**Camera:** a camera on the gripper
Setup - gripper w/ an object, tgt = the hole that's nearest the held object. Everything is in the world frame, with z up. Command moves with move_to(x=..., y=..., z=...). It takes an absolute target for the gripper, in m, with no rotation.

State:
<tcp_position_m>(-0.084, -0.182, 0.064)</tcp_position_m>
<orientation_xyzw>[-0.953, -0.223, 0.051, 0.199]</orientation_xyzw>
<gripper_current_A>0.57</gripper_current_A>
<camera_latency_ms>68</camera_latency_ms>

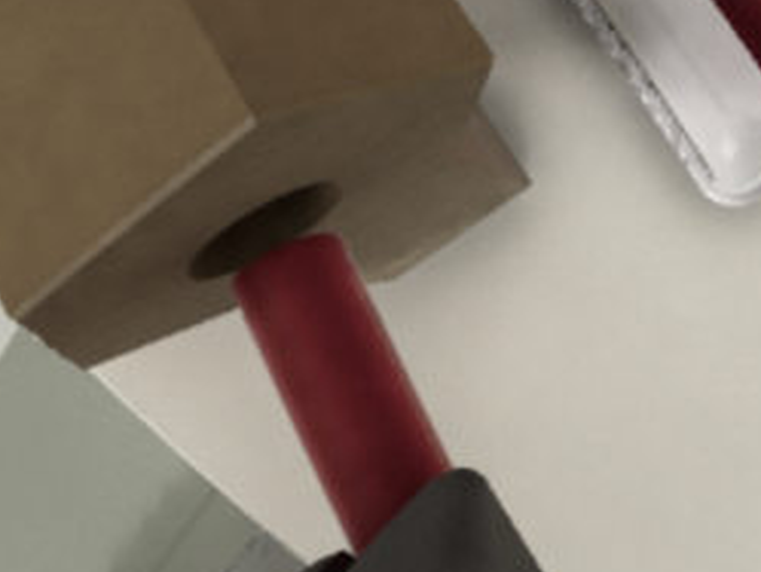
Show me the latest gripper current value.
0.57 A
